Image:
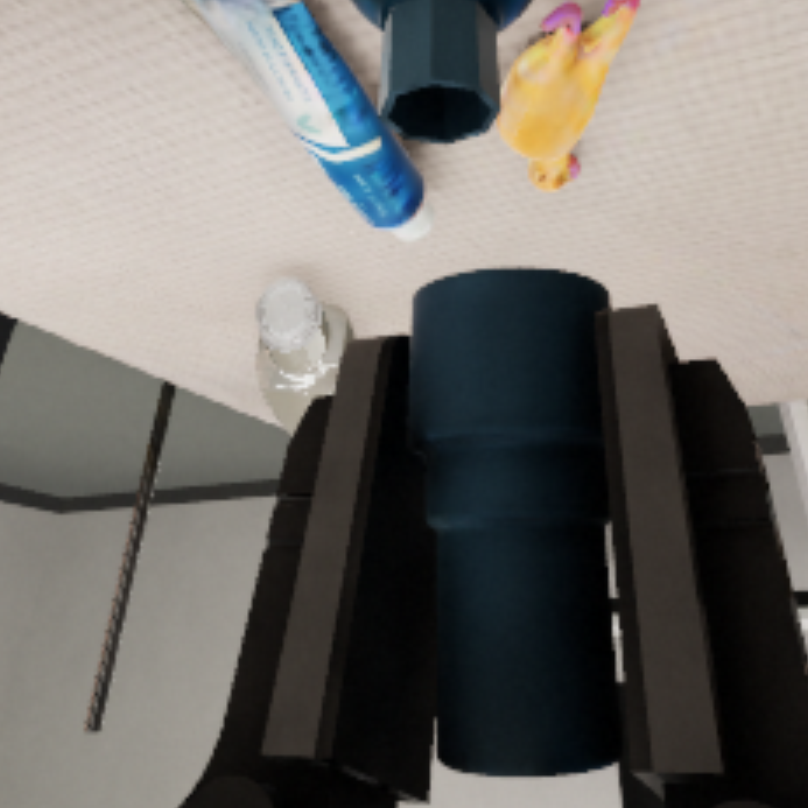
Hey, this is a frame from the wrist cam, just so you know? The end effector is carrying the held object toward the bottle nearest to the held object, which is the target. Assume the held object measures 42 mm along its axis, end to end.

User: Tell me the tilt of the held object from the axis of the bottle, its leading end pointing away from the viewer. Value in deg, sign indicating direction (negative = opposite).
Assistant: -5

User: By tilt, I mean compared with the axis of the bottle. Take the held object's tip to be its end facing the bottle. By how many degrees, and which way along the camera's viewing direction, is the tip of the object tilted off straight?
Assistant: 5° toward the camera

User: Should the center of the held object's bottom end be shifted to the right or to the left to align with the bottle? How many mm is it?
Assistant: Left, 9.3 mm

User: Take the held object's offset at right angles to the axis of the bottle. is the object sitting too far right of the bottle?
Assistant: yes

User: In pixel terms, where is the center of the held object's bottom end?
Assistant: (510, 293)

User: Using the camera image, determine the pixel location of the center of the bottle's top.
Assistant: (439, 114)

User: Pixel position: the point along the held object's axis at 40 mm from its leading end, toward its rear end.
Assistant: (541, 736)

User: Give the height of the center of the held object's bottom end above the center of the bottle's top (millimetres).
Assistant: 28.4 mm

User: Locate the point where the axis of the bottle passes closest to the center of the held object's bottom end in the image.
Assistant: (437, 303)

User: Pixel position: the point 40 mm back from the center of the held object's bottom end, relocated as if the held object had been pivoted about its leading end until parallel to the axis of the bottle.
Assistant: (534, 740)

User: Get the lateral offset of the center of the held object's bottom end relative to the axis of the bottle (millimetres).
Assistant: 9.8 mm
